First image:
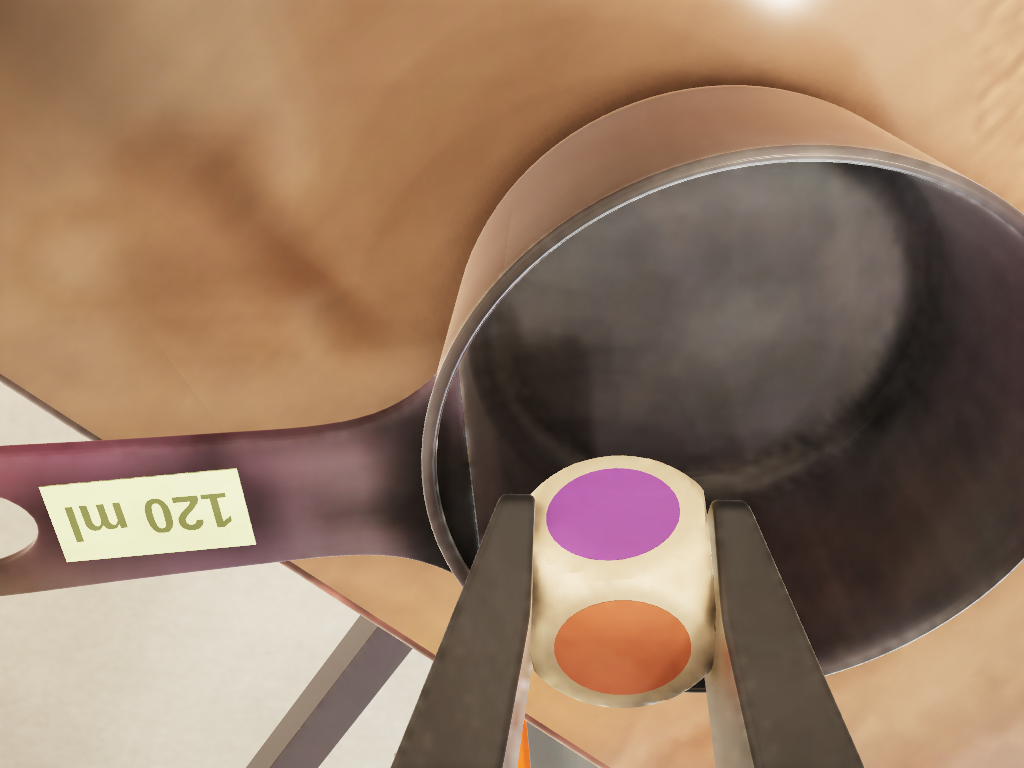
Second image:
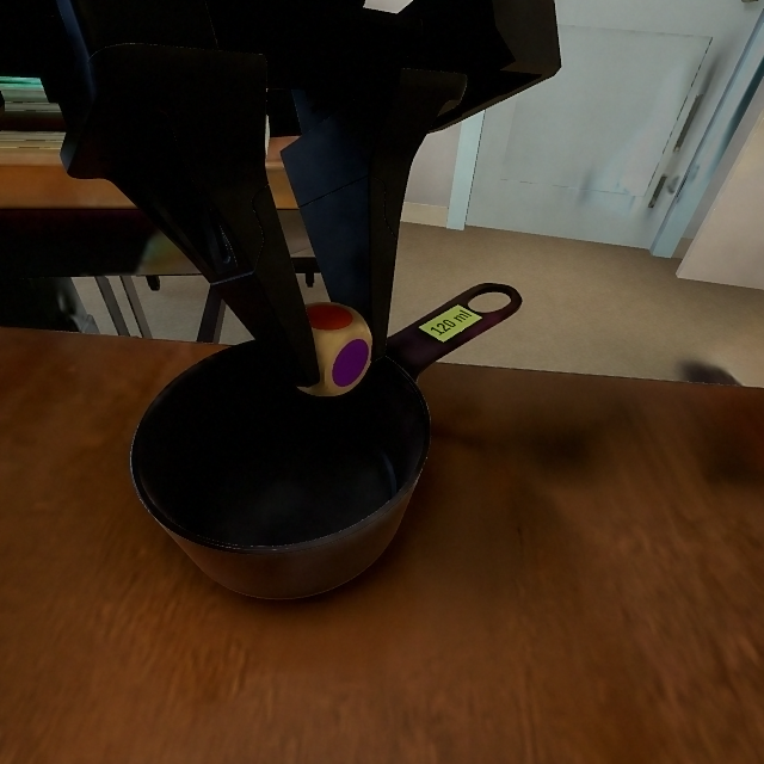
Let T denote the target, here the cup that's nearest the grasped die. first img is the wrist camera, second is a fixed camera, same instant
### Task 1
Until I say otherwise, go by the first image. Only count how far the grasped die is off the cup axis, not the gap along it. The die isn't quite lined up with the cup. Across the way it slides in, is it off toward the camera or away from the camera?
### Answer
away

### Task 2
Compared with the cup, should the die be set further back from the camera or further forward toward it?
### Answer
Further forward

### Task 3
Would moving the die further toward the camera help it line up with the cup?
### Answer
Yes

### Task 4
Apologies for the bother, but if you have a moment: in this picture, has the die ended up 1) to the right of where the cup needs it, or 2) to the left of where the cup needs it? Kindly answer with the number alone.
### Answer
2

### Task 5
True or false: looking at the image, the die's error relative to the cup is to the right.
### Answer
False

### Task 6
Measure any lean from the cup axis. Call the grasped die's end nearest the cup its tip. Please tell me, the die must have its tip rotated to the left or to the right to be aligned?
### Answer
To the left.

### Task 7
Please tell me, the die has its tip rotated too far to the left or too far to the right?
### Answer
Too far to the right.

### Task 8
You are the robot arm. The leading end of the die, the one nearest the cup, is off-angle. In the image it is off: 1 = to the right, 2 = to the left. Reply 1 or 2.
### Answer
1
